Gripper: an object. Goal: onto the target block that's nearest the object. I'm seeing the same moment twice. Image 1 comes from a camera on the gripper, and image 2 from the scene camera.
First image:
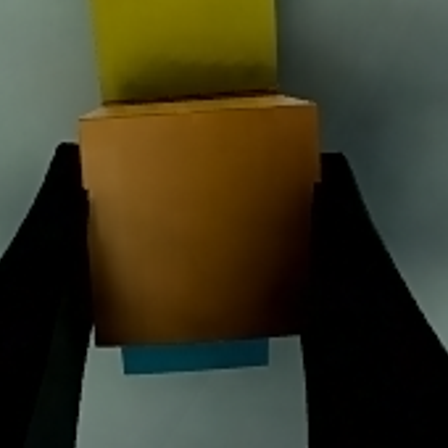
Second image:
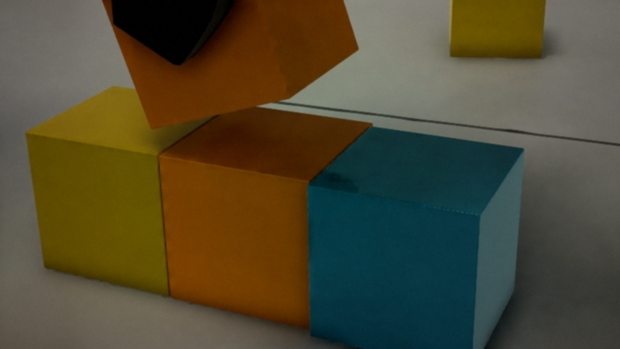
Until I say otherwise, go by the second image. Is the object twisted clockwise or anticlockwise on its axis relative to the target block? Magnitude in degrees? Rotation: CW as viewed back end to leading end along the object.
0.9° clockwise
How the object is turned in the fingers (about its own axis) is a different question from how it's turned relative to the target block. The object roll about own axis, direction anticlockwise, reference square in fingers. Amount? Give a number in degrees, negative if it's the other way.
5.4
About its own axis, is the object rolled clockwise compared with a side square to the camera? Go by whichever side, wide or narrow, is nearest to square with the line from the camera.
Yes
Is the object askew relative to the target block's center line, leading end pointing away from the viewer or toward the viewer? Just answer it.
Toward
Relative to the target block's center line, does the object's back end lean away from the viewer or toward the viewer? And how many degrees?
9.2° away
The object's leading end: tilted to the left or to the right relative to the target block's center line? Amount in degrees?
16.8° right
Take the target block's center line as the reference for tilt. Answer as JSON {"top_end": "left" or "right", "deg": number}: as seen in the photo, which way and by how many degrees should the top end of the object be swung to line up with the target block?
{"top_end": "right", "deg": 16.8}
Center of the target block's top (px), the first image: (195, 176)
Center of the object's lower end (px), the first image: (196, 192)
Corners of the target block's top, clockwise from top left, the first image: (99, 103), (279, 88), (280, 242), (118, 255)
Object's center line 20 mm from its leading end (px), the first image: (200, 209)
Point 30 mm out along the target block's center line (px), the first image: (203, 244)
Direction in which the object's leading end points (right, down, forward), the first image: [0.08, -0.08, 0.99]
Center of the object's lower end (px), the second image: (257, 88)
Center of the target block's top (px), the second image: (269, 138)
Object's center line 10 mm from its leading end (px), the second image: (244, 50)
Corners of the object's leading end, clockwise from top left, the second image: (150, 130), (231, 80), (359, 49), (290, 99)
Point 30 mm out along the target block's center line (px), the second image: (265, 21)
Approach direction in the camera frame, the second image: [0.02, 0.91, 0.40]
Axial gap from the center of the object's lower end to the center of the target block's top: 12.8 mm
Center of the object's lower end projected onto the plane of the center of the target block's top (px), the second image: (259, 137)
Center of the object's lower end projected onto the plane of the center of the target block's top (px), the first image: (193, 166)
